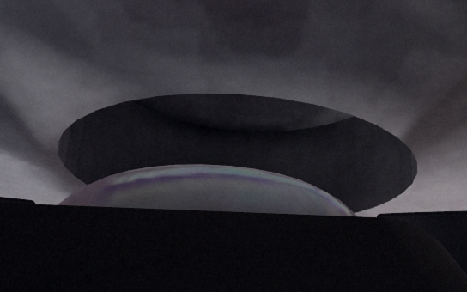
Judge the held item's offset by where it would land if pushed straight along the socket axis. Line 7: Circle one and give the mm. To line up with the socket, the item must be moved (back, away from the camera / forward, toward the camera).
Forward, toward the camera, 4.9 mm
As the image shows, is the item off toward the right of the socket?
No
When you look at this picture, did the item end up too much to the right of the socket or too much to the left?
left
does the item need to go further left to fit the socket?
no
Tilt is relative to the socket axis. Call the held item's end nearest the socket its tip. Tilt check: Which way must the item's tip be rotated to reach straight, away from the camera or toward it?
The tip must be rotated 2° toward the camera.
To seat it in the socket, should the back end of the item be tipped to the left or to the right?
left
